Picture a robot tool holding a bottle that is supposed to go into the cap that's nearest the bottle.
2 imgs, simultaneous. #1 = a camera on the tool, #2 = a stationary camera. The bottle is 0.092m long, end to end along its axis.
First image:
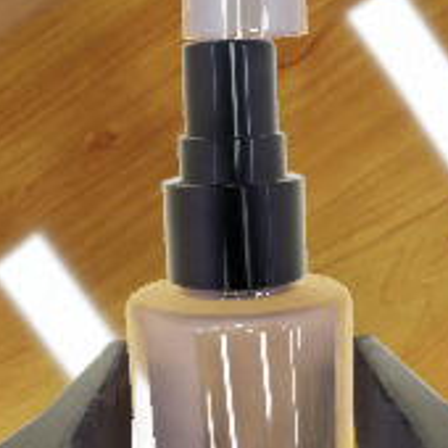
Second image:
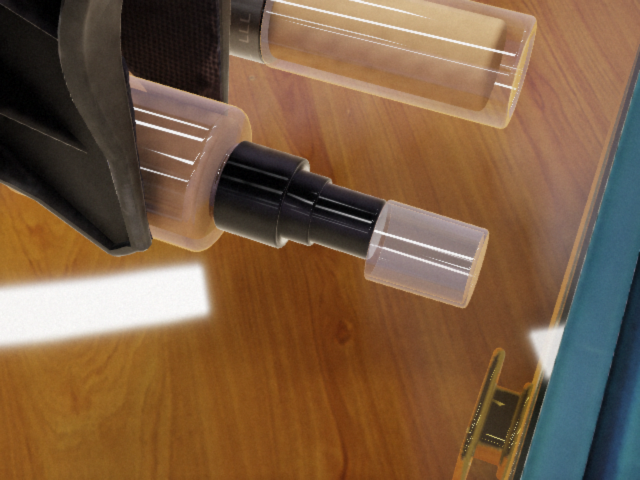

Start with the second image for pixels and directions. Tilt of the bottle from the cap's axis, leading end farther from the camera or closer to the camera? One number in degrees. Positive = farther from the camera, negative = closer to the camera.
1
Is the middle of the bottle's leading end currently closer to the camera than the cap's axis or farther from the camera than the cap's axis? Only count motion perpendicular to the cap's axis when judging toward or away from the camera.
Farther
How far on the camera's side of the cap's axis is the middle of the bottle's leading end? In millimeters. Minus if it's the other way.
-1.9
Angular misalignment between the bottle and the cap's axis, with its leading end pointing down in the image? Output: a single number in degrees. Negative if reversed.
1
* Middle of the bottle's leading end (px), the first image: (228, 41)
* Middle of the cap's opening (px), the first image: (245, 35)
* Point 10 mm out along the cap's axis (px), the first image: (247, 98)
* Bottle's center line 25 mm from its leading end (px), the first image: (234, 199)
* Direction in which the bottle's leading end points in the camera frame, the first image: [-0.03, -0.98, -0.18]
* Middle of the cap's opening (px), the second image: (378, 239)
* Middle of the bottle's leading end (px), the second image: (378, 230)
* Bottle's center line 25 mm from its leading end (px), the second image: (280, 199)
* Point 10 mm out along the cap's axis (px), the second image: (338, 227)
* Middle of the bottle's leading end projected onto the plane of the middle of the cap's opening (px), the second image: (382, 231)
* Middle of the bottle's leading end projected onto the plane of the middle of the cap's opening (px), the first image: (227, 36)
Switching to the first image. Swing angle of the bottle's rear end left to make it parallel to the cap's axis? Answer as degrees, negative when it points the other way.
0
